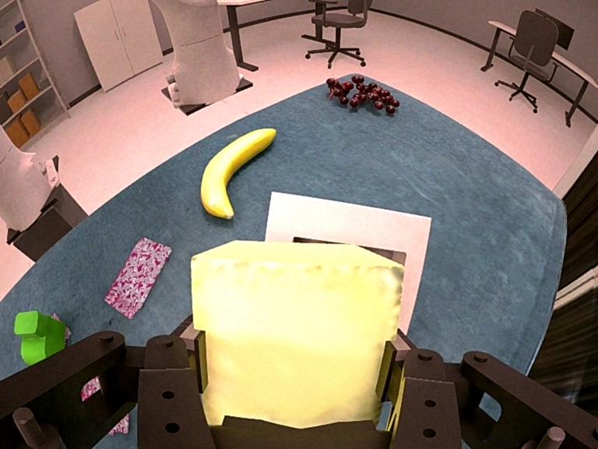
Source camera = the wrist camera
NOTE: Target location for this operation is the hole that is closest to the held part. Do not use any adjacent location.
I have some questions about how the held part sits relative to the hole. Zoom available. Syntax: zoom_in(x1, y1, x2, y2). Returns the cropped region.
zoom_in(180, 80, 520, 420)
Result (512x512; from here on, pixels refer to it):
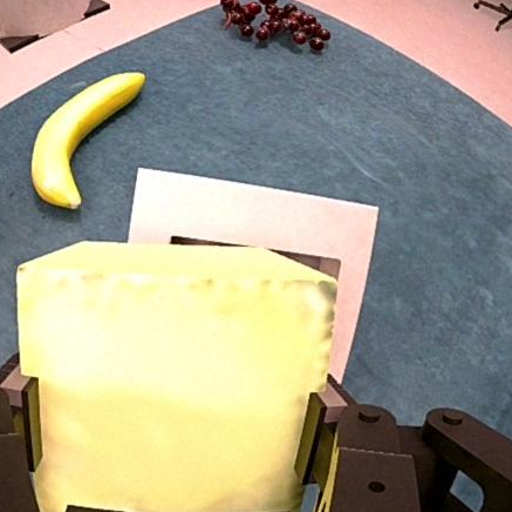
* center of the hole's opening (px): [243, 333]
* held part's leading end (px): [169, 333]
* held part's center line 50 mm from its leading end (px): [169, 390]
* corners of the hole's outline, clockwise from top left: [169, 233], [342, 259], [304, 414], [145, 397]
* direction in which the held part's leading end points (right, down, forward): [-0.03, -0.03, 1.00]
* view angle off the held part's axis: 18.2°
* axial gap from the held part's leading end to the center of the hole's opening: 8.7 mm
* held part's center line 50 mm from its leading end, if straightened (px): [159, 393]
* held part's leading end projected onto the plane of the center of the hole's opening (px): [170, 326]
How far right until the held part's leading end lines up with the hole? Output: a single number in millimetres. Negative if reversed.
29.5
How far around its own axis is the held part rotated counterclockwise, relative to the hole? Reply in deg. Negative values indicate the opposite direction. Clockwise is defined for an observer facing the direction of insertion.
6.0
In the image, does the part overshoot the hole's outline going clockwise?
No.
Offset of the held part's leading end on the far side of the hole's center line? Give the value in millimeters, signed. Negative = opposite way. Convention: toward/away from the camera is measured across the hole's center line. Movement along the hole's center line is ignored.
-6.6
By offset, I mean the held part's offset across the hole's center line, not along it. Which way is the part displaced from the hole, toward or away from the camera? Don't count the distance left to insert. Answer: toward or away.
toward
